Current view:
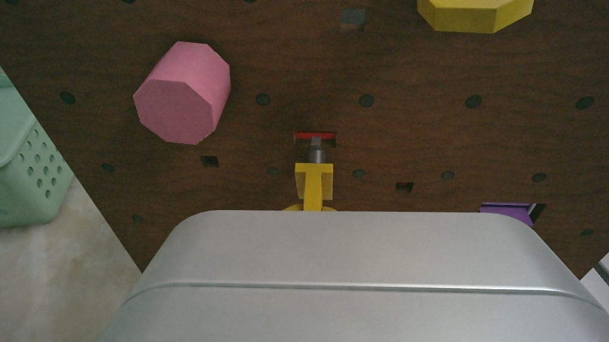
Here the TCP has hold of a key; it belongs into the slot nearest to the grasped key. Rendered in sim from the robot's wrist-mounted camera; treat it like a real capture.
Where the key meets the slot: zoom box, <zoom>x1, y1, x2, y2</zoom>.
<zoom>240, 100, 380, 240</zoom>
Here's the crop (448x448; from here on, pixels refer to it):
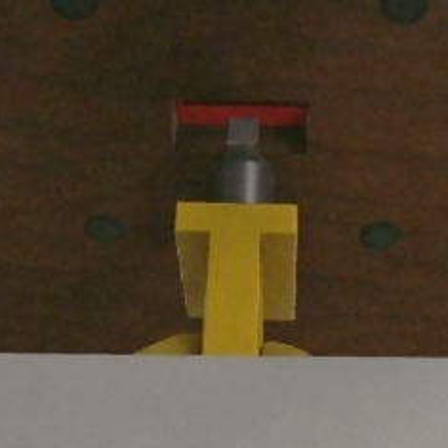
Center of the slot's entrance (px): [239, 127]
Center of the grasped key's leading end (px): [244, 150]
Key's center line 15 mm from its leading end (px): [239, 252]
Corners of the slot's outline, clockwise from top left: [169, 100], [308, 102], [306, 153], [173, 150]
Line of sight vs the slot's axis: 41°
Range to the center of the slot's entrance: 15.8 cm
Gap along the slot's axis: 4.3 mm
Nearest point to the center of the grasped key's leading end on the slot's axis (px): [238, 148]
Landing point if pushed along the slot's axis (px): [245, 129]
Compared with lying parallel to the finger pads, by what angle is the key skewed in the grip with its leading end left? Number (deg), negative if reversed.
-1
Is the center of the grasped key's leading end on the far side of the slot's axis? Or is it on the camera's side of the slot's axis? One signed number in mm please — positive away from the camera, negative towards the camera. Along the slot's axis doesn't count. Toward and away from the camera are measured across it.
0.4
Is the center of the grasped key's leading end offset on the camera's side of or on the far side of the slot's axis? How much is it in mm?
0.4 mm to the far side
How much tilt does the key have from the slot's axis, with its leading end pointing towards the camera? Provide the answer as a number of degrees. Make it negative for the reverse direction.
16
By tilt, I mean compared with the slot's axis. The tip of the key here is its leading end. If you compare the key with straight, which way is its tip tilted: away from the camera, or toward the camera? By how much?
Toward the camera, 16 degrees
